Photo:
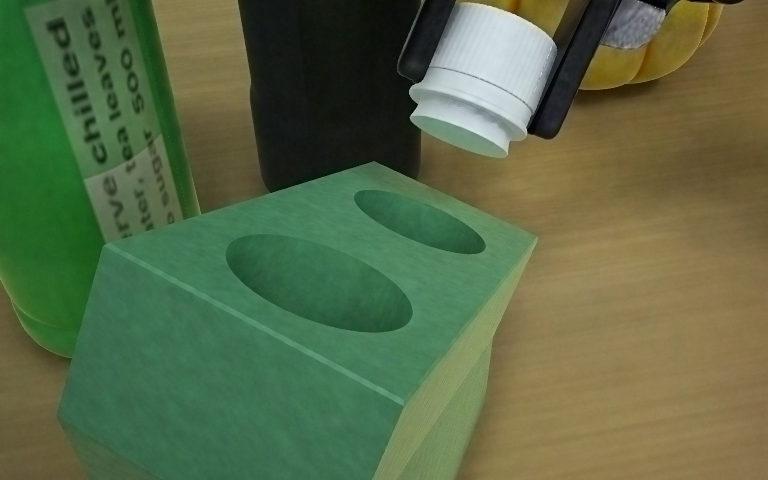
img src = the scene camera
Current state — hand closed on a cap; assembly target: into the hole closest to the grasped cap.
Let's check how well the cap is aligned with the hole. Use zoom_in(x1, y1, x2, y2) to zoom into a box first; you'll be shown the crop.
zoom_in(260, 30, 580, 350)
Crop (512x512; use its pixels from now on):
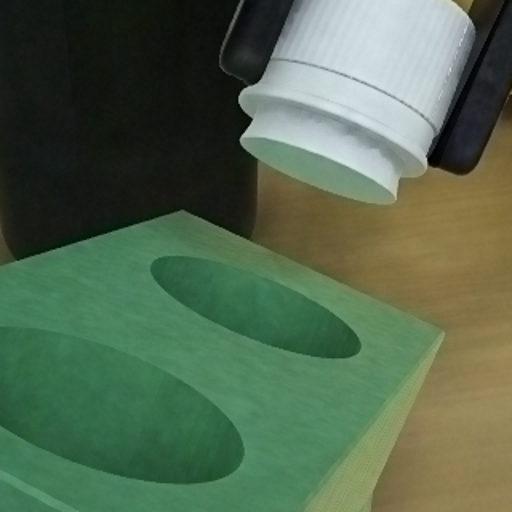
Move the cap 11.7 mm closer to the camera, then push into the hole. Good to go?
Not yet. Swing the cap's tail end 20 degrees closer to the camera, pivoting on its leading end. Then make that move, and push it straight in.
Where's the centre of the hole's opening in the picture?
(256, 304)
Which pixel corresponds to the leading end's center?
(316, 171)
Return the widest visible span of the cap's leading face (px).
167 px
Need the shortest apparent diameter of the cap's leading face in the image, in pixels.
31 px
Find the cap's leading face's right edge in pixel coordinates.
(394, 202)
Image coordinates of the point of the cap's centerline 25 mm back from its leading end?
(377, 22)
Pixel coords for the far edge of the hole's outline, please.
(267, 278)
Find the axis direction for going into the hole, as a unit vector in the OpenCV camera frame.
[-0.35, 0.88, 0.31]
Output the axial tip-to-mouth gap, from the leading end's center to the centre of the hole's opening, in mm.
19.9 mm
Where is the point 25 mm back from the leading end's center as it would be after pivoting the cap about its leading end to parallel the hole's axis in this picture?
(380, 15)
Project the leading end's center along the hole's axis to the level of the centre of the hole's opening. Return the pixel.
(269, 288)
